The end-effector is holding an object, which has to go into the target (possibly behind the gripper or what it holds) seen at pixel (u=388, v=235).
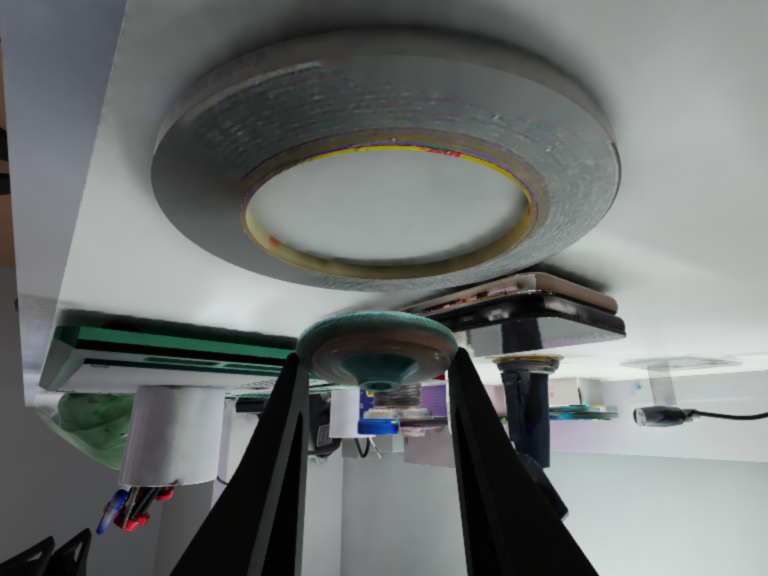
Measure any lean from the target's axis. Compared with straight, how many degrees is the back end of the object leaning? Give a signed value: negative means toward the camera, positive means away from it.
-11°
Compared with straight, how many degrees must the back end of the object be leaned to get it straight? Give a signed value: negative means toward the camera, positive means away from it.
+11°
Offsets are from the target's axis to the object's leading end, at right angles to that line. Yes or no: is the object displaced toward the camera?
No
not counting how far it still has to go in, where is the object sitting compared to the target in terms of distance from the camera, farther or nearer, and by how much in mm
farther, 4 mm
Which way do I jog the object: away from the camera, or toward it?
toward
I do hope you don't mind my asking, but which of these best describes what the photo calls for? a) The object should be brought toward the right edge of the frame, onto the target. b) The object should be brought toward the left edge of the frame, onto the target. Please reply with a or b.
a
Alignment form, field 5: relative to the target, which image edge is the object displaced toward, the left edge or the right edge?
Left edge
